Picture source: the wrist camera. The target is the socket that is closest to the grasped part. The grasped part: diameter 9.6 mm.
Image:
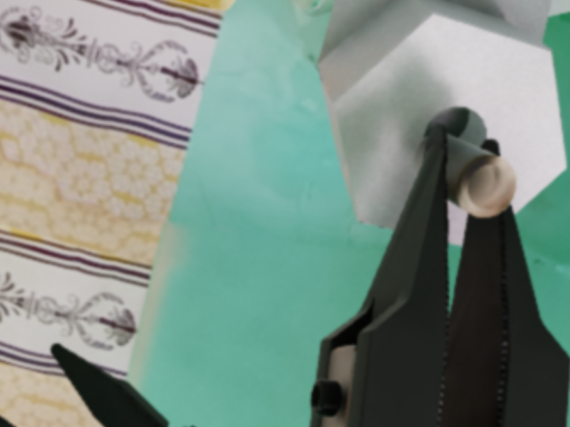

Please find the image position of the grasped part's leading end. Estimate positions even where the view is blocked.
(437, 160)

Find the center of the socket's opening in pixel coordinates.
(455, 137)

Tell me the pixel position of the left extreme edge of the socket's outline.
(423, 139)

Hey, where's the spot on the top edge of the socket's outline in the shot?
(456, 106)

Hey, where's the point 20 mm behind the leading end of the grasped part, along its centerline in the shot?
(487, 186)

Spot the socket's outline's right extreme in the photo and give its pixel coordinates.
(487, 135)

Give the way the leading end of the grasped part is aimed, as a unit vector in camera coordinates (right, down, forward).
[-0.29, -0.09, 0.95]

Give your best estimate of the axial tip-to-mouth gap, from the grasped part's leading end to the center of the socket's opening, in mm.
6.4 mm

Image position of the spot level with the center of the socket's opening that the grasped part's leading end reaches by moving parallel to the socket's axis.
(429, 147)

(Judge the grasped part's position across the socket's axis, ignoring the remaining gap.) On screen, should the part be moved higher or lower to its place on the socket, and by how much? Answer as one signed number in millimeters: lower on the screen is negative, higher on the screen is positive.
+1.6 mm

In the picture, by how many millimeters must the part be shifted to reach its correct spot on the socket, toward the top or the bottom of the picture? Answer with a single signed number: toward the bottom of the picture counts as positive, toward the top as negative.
-1.6 mm

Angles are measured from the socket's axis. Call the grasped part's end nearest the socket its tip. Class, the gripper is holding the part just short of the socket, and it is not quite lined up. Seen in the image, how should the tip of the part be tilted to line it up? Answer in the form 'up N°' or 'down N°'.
up 8°

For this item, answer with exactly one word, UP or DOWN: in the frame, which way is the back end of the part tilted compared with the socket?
UP

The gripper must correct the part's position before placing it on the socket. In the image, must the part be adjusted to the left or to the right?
To the right

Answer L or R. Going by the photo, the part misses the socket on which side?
L

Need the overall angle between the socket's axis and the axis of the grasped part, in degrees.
12°
